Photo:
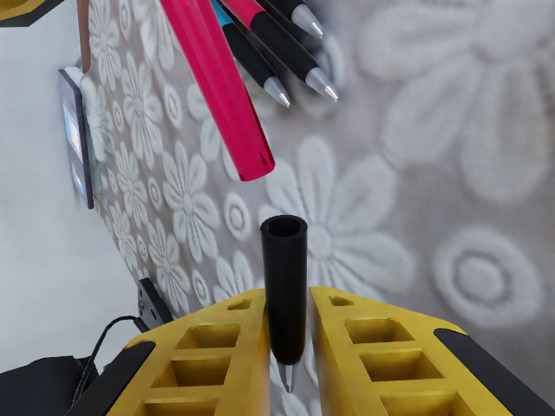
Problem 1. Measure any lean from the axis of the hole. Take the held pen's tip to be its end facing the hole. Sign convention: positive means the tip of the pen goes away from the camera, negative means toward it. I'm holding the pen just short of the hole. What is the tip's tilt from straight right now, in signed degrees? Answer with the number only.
-7
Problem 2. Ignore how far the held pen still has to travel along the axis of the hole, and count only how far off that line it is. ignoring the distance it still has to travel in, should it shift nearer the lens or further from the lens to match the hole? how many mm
further from the lens, 2.6 mm
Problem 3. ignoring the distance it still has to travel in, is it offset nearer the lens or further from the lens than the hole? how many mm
nearer the lens, 2.6 mm
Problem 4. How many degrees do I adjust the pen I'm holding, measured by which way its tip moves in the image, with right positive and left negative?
-19°
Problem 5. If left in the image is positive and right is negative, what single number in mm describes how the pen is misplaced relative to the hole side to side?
+4.6 mm
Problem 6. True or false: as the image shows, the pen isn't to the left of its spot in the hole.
False
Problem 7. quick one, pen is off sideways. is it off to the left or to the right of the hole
to the left
